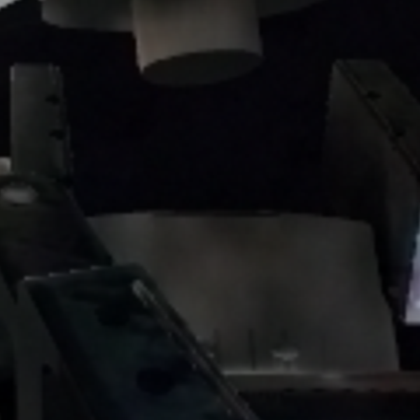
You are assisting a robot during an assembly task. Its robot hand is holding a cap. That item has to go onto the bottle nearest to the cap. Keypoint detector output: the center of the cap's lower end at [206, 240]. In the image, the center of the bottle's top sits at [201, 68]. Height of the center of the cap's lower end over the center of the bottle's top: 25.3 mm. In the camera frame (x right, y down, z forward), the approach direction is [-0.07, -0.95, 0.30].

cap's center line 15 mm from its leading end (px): [214, 347]
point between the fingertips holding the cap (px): [188, 118]
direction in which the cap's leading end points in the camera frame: [0.02, -0.91, 0.42]
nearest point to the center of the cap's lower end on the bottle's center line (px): [225, 238]
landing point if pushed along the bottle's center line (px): [183, 71]
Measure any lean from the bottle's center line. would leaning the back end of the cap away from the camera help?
yes
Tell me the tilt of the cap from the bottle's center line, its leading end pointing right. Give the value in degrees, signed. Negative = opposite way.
3
